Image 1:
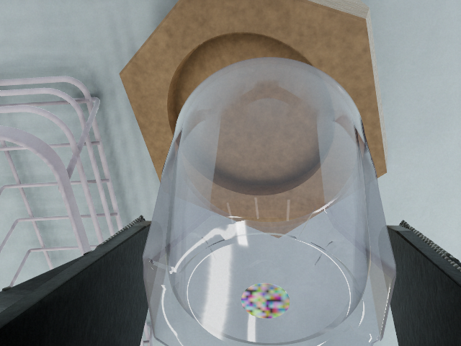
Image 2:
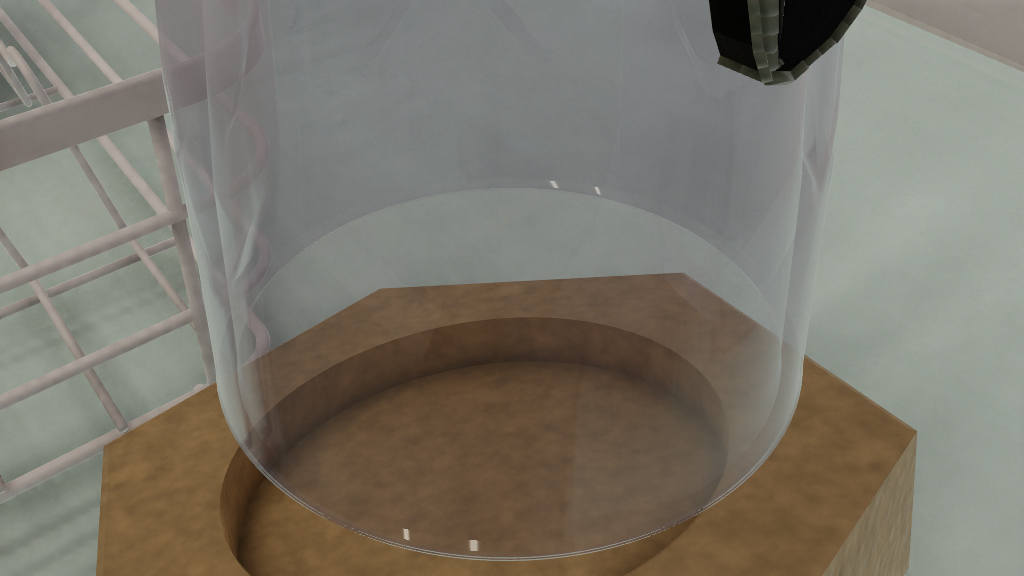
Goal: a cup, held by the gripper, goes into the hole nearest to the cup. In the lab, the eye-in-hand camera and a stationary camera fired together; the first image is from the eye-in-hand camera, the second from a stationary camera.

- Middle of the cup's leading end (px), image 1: (268, 149)
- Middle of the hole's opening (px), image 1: (246, 121)
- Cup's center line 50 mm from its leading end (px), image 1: (266, 217)
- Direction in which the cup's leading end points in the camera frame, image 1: [0.08, -0.50, 0.86]
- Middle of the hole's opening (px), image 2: (472, 436)
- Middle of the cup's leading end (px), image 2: (509, 332)
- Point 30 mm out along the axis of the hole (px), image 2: (443, 278)
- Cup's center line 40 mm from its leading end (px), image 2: (506, 70)
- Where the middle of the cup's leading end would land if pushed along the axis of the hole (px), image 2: (532, 482)
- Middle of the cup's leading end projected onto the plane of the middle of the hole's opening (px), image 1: (281, 125)
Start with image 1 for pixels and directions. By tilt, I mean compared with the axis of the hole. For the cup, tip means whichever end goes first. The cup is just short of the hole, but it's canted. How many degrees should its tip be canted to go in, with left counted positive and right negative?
-13°
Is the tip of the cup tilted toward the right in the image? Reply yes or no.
no
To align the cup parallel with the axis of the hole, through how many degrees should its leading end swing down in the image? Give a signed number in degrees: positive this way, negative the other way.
0
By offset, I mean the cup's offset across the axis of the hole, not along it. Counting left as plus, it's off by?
-18 mm
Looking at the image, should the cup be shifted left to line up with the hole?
Yes
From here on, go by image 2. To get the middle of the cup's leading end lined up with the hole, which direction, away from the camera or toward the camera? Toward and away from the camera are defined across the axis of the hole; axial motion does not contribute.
Away
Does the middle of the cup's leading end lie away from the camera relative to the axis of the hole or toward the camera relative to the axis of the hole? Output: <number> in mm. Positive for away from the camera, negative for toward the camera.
-15
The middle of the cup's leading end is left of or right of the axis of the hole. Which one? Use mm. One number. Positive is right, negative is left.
+8
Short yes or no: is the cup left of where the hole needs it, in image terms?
No
